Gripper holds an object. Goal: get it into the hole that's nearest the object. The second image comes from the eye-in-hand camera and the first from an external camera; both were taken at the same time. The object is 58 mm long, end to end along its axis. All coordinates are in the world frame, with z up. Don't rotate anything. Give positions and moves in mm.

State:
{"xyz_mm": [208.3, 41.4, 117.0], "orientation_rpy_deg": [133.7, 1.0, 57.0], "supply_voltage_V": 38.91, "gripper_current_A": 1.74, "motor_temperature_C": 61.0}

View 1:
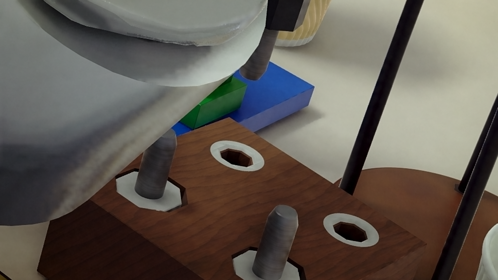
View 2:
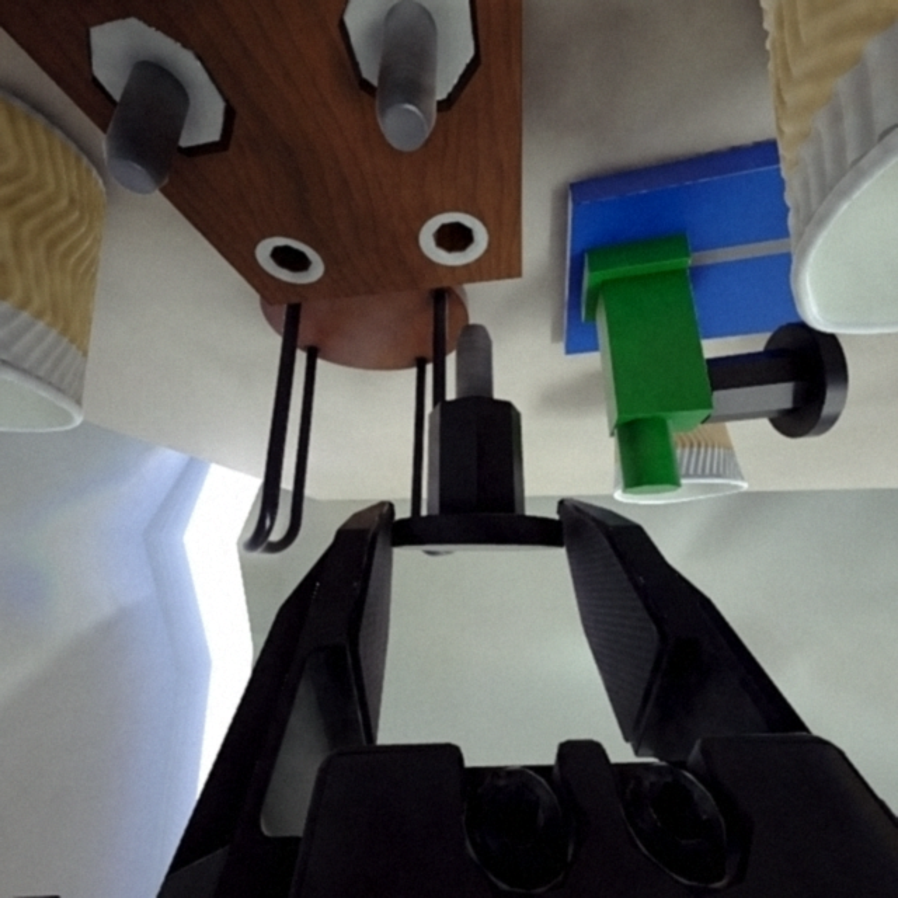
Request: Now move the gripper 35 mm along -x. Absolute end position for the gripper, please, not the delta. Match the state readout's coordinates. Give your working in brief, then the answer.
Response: Now at [208.3, 41.4, 117.0]
Move by [-35.0, 0.0, 0.0]
x: 208.3 - 35.0 = 173.3
y: 41.4 + 0.0 = 41.4
z: 117.0 + 0.0 = 117.0
Answer: [173.3, 41.4, 117.0]
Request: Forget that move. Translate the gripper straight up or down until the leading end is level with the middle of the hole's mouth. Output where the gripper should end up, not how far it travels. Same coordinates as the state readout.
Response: [208.3, 41.4, 86.8]
